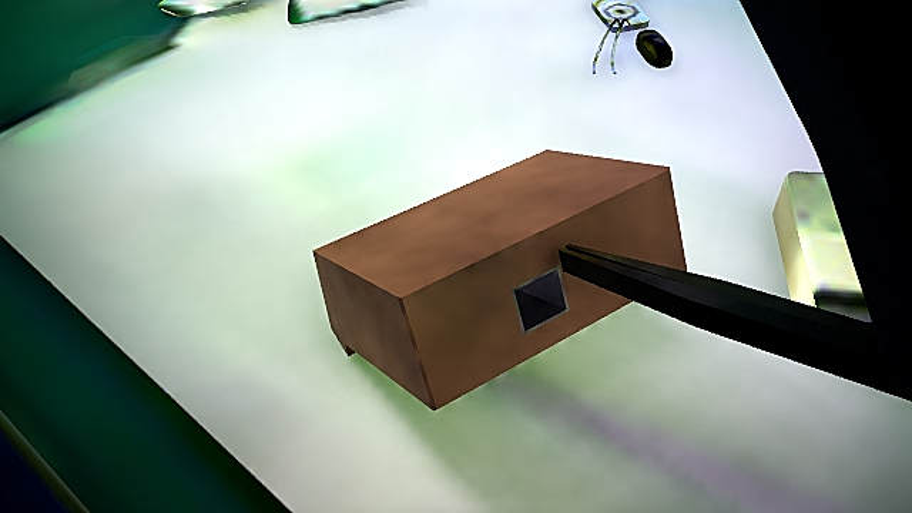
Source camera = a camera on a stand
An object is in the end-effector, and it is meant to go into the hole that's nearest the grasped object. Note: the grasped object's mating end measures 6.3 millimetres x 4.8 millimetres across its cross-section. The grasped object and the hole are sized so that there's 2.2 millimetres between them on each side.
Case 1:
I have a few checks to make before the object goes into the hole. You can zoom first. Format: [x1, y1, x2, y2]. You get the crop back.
[450, 130, 690, 370]
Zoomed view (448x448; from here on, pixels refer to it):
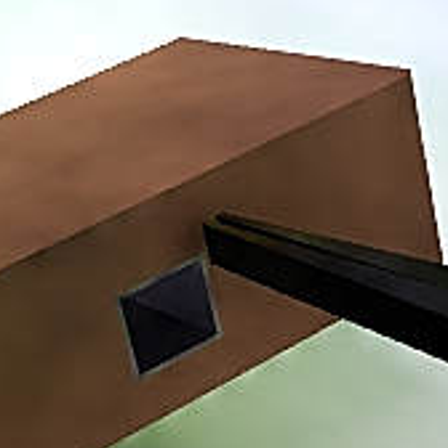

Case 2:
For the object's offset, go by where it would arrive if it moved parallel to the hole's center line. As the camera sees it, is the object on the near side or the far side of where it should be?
the far side

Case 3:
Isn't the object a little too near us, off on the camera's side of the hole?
No

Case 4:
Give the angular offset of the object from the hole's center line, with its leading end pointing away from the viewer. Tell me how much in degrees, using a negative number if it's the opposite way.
-1
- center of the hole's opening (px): (169, 317)
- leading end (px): (216, 237)
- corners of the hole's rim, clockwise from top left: (119, 299), (200, 259), (217, 334), (139, 375)
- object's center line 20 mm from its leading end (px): (347, 279)
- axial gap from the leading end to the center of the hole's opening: 1.6 mm
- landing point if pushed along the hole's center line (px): (206, 234)
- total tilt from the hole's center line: 1 degree
